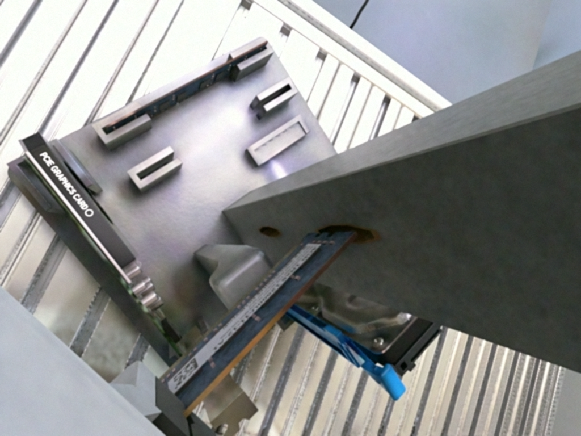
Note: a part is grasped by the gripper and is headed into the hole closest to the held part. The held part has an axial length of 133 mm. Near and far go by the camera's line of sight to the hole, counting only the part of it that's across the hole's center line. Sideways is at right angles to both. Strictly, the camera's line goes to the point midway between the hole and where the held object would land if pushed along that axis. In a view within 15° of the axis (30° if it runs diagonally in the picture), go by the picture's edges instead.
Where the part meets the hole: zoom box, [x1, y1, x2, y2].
[110, 86, 460, 436]
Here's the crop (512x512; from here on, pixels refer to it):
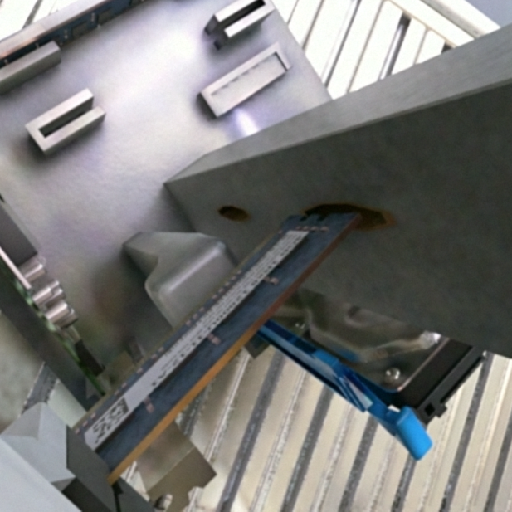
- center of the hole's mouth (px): [339, 215]
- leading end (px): [321, 216]
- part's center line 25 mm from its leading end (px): [240, 298]
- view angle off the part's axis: 67°
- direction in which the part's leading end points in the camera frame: [0.69, -0.64, 0.34]
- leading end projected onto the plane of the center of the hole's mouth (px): [335, 205]
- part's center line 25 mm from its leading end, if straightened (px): [232, 289]
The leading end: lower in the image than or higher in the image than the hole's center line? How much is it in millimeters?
higher, 2 mm
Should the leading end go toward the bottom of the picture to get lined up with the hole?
yes
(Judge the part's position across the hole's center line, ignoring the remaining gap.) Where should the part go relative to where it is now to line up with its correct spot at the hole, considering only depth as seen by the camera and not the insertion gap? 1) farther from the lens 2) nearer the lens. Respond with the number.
1
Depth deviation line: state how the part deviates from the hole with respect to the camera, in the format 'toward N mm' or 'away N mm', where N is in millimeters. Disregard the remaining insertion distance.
toward 2 mm
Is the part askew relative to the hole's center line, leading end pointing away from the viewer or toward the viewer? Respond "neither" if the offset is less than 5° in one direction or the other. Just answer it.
neither
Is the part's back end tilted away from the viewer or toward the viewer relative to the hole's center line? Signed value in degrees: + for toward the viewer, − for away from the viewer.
1
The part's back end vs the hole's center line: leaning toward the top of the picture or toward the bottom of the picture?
down
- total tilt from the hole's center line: 5°
